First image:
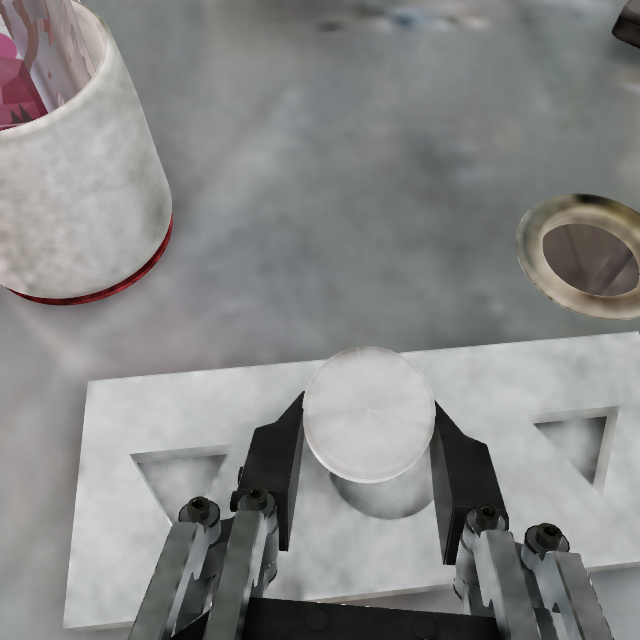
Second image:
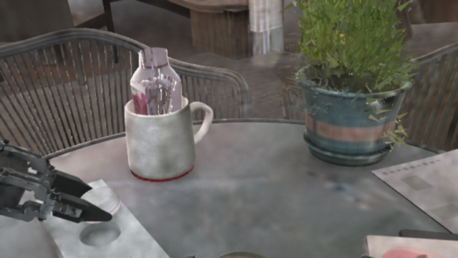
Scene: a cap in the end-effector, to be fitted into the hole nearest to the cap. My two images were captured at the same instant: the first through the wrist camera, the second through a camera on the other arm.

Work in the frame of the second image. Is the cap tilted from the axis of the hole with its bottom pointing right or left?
right
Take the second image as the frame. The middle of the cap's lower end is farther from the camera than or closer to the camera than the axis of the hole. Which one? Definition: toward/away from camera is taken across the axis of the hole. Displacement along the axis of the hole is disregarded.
farther
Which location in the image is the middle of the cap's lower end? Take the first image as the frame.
[366, 417]
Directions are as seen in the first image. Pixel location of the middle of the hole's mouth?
[385, 457]
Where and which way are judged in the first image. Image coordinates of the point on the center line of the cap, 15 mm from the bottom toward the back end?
[368, 411]
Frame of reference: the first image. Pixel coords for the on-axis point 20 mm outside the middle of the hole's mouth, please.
[392, 439]
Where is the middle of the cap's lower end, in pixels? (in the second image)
[102, 210]
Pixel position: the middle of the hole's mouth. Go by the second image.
[100, 233]
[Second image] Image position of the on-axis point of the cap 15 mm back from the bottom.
[97, 199]
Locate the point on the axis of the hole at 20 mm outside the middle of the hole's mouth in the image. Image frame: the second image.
[97, 217]
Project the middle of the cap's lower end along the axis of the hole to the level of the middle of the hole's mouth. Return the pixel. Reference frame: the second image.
[105, 226]
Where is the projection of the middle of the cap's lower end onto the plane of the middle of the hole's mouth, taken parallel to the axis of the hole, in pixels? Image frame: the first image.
[361, 438]
